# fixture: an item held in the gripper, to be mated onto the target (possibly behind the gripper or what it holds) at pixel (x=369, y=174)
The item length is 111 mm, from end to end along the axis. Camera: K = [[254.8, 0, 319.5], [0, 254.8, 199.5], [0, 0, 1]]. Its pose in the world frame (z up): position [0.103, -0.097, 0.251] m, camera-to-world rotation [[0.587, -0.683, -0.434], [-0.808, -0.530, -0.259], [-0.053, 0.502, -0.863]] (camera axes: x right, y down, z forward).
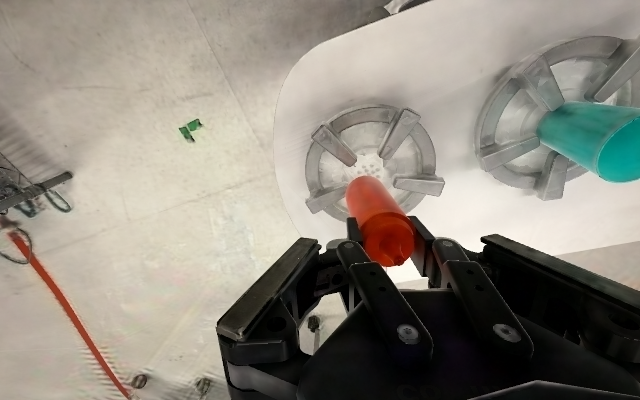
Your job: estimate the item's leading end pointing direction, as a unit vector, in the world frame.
[-0.19, -0.11, -0.98]
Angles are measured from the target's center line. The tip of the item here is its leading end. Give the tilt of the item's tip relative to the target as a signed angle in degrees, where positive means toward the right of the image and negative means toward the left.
-5°
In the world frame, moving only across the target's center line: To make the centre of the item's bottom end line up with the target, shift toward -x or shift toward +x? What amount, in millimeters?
7.3 mm +x
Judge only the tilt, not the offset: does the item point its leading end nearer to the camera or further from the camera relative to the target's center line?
further
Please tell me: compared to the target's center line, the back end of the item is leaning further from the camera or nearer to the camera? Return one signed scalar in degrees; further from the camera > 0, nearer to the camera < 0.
-12
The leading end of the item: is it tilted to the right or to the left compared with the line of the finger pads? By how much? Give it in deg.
1 degree left
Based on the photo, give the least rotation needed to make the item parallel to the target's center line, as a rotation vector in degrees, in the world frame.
[6, -11, 0]
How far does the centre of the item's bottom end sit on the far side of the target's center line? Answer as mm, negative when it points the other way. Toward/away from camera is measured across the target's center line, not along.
1.0
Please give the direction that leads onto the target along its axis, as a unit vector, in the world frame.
[0.00, 0.00, -1.00]
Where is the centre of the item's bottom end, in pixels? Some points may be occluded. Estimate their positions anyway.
(365, 194)
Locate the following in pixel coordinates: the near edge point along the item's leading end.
(360, 176)
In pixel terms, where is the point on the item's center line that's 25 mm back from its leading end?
(369, 203)
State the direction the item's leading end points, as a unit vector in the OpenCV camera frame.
[0.02, -0.30, 0.95]
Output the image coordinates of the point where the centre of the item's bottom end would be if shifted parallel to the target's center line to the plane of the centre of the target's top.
(361, 177)
